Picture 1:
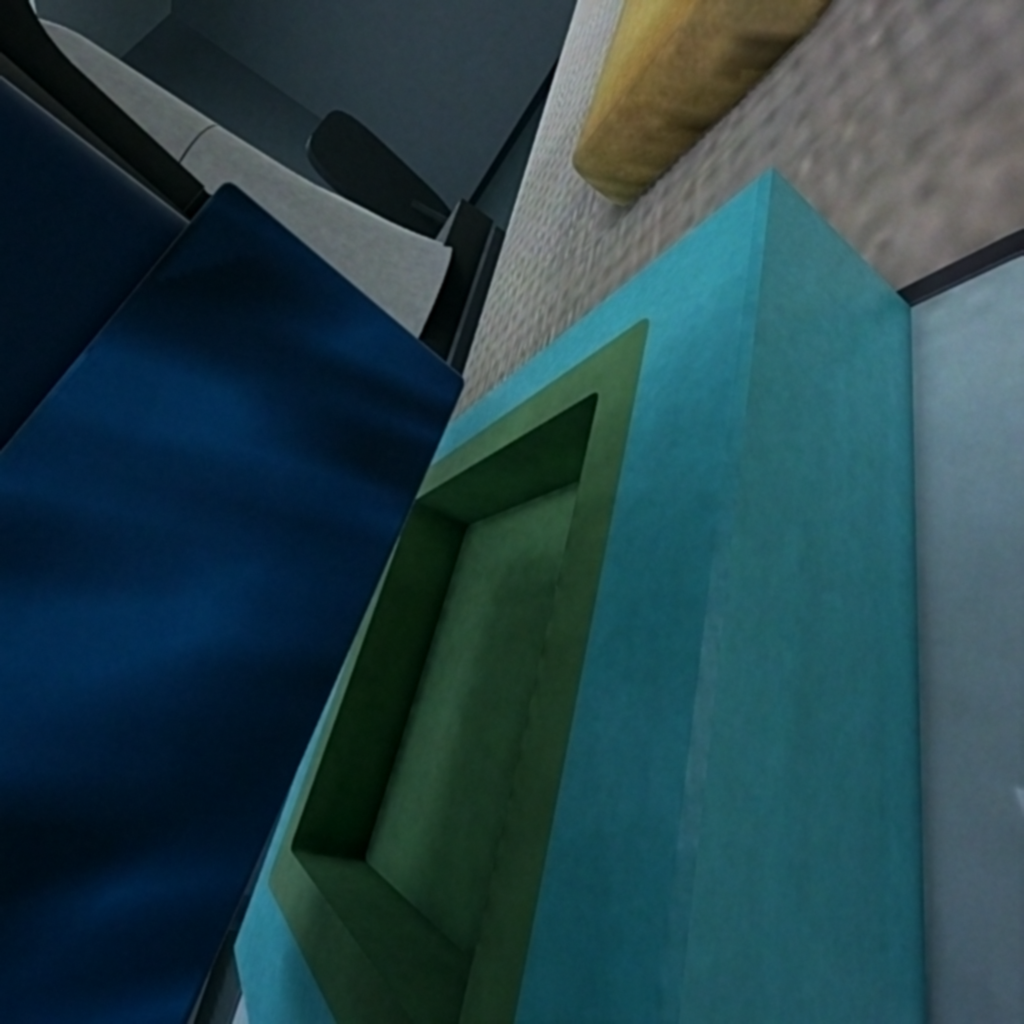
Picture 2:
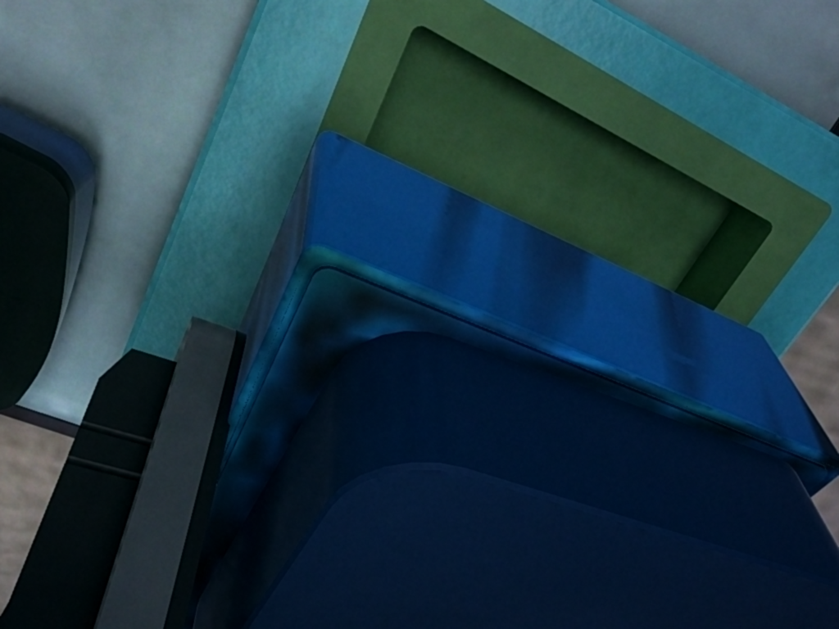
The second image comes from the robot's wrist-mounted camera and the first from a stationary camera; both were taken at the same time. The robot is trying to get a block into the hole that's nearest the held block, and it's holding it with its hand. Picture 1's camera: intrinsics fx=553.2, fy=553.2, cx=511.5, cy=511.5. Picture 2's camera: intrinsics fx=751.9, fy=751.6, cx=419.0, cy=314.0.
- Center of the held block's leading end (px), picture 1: [203, 684]
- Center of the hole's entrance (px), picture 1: [417, 660]
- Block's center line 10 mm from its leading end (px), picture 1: [109, 653]
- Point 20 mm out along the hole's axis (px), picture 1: [290, 620]
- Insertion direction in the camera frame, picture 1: [0.83, 0.39, 0.41]
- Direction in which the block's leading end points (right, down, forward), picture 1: [0.69, 0.49, 0.54]
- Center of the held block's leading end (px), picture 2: [448, 406]
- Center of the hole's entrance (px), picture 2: [507, 301]
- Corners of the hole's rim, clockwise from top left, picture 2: [417, 24], [780, 218], [573, 503], [249, 381]
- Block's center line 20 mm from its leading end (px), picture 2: [461, 519]
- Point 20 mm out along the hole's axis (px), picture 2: [530, 355]
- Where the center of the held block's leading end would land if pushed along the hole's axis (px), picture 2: [432, 322]
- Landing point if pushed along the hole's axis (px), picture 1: [419, 738]
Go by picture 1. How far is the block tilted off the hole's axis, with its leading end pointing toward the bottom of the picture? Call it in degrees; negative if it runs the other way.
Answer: 5
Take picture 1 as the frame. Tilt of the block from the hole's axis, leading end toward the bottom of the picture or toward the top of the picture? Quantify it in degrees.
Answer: Down, 5°
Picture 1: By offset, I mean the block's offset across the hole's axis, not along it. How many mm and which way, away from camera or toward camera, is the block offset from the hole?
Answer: 9.7 mm toward the camera.
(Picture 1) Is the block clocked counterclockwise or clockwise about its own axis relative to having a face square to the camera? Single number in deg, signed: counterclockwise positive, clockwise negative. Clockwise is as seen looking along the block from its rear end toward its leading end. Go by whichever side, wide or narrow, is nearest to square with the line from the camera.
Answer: -2
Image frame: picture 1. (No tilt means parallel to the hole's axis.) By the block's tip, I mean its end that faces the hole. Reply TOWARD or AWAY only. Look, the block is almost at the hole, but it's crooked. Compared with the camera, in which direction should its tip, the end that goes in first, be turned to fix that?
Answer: TOWARD
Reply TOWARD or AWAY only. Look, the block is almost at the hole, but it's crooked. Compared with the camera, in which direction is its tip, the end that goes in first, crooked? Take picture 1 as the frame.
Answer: AWAY
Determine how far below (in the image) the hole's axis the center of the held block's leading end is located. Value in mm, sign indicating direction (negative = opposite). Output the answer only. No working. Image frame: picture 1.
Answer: 10.1
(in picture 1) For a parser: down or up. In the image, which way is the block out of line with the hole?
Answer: down
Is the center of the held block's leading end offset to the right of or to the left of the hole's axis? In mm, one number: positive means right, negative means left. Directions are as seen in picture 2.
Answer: -14.0
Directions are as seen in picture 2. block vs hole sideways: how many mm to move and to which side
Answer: 14.0 mm, right
